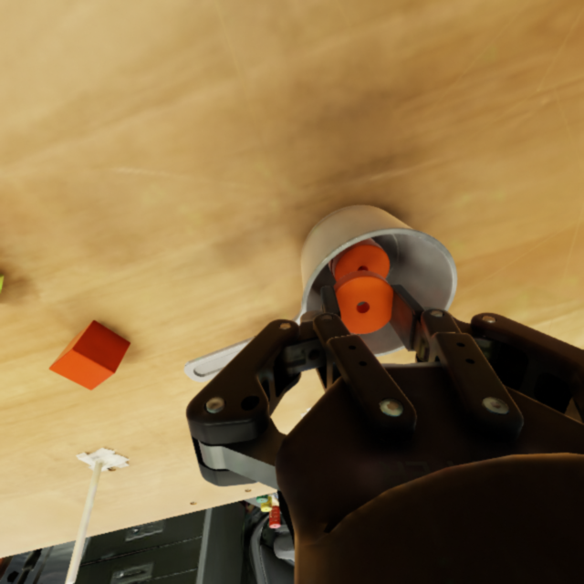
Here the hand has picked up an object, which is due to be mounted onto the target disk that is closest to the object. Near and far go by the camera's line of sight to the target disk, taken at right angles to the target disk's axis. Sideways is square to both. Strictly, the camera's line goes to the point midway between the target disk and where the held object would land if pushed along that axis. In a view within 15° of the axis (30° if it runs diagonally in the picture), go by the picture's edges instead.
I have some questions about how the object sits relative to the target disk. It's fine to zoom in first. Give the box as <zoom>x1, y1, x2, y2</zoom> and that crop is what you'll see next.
<zoom>300, 230, 430, 360</zoom>
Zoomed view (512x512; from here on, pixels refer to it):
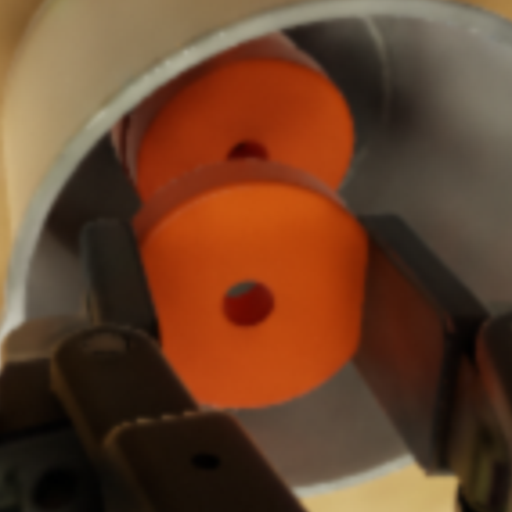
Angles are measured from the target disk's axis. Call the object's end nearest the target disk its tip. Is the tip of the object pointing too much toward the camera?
No
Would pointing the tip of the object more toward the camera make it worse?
No
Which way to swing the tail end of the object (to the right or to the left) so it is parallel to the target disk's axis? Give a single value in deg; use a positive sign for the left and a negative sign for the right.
0
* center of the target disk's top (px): (246, 160)
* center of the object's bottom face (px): (236, 271)
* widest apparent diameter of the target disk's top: 228 px
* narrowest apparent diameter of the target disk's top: 181 px
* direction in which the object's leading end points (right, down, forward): [0.01, -0.41, 0.91]
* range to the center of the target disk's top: 19.6 cm
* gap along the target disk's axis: 25.0 mm
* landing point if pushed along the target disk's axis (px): (194, 187)
